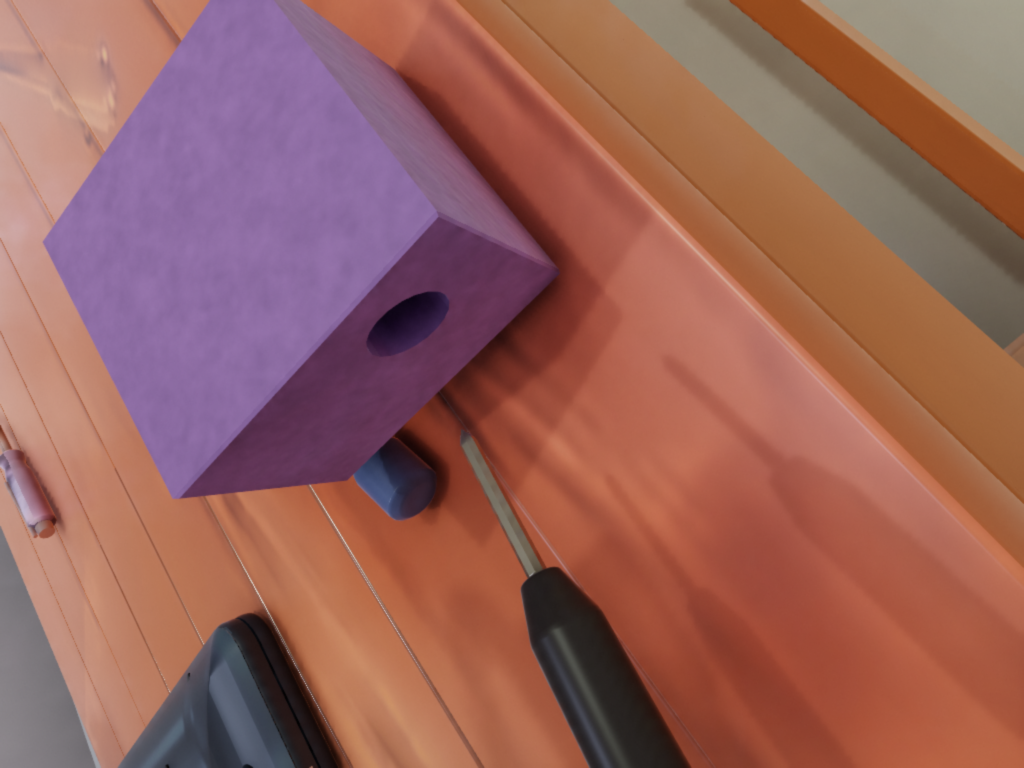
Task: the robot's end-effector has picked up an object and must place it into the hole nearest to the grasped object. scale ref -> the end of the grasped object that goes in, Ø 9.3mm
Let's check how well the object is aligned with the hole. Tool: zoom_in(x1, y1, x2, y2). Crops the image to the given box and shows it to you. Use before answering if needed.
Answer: zoom_in(180, 190, 690, 700)
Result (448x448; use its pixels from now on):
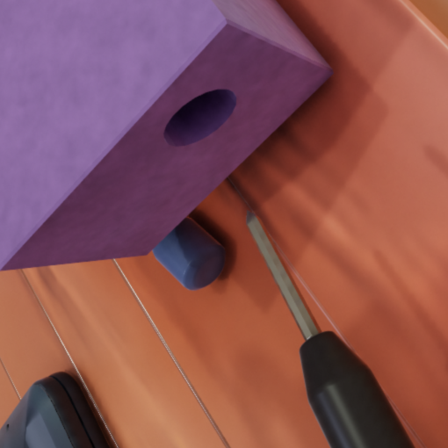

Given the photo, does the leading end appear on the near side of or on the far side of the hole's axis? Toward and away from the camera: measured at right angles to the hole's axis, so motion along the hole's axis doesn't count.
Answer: far side

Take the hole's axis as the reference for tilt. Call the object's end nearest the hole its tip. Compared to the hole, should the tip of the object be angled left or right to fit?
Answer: Left.

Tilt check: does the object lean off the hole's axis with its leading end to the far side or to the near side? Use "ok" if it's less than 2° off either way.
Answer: far side

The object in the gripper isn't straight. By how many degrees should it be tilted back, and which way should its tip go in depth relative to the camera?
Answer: 9°, tip toward the camera

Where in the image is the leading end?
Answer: [246, 209]

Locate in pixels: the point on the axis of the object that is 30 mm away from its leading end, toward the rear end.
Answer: [343, 392]

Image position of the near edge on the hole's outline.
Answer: [189, 101]

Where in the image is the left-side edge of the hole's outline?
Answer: [165, 142]

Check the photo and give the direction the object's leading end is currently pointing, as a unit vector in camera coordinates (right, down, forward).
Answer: [-0.45, -0.76, 0.48]

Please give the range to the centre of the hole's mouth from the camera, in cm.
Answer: 10.2 cm

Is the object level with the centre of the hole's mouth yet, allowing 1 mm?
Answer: no

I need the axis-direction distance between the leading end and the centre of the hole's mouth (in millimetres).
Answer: 16 mm

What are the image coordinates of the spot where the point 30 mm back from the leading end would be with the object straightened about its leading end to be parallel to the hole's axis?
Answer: [365, 381]

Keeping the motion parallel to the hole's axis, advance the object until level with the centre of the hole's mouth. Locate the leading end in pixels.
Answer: [192, 131]
